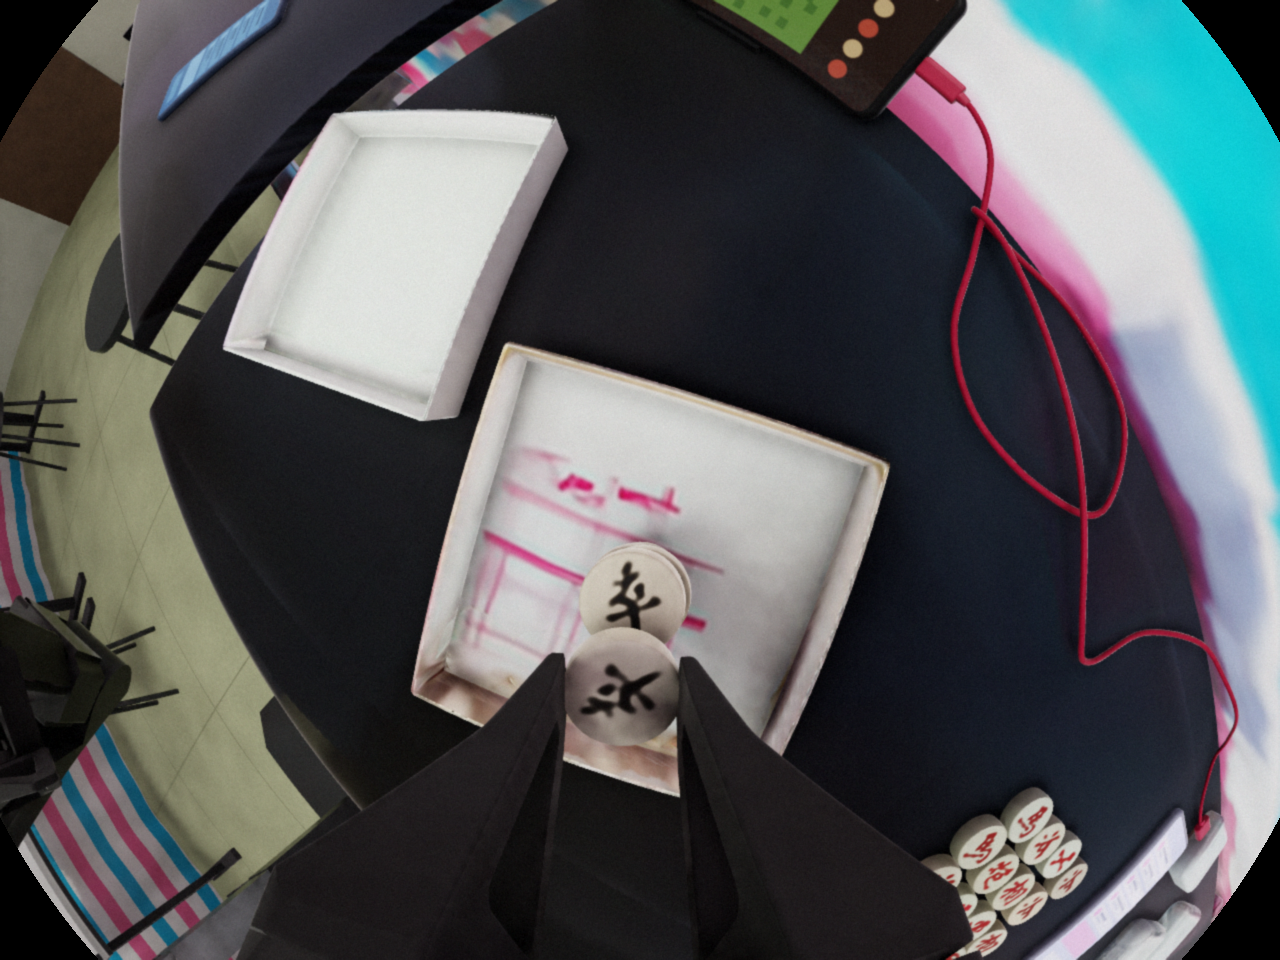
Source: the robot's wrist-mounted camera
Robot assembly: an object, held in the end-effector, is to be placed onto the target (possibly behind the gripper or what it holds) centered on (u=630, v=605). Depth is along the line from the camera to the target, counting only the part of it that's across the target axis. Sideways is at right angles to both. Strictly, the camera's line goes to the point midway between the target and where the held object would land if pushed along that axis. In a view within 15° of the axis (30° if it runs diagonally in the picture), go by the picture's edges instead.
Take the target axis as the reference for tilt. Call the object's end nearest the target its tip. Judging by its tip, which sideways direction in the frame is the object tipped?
Left
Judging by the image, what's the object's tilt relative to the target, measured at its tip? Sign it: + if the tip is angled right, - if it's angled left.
-6°
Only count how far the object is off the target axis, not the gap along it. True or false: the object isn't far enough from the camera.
False
